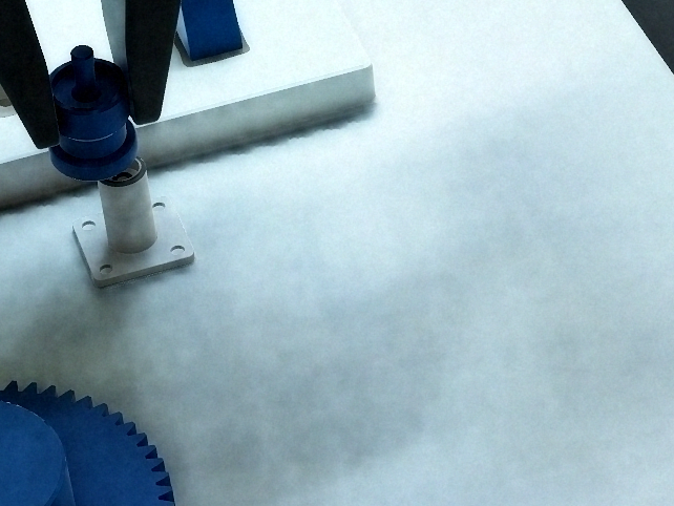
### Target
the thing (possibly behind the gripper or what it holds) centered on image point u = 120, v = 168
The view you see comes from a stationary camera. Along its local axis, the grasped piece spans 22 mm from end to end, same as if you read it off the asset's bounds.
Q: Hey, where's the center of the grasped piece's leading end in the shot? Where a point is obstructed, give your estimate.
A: (94, 151)

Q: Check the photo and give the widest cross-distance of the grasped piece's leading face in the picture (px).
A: 89

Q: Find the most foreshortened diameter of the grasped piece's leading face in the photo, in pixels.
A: 62

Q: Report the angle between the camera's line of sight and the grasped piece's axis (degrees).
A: 46

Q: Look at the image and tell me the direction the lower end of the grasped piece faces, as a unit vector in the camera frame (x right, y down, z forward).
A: [0.03, 0.66, 0.75]

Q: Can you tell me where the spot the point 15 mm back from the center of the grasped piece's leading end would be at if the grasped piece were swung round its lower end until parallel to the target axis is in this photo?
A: (80, 78)

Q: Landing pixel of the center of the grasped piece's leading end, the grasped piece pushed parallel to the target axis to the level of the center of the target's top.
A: (95, 162)

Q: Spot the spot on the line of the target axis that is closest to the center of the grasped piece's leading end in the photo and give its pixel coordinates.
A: (118, 157)

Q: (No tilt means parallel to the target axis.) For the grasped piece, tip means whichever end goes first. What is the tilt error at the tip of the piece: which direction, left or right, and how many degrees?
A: Left, 2°

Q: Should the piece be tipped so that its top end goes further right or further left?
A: left

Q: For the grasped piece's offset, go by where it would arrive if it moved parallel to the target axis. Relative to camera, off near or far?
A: Far

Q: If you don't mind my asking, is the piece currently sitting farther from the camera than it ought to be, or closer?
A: farther

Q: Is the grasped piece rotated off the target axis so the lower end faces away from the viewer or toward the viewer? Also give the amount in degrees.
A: 7° away
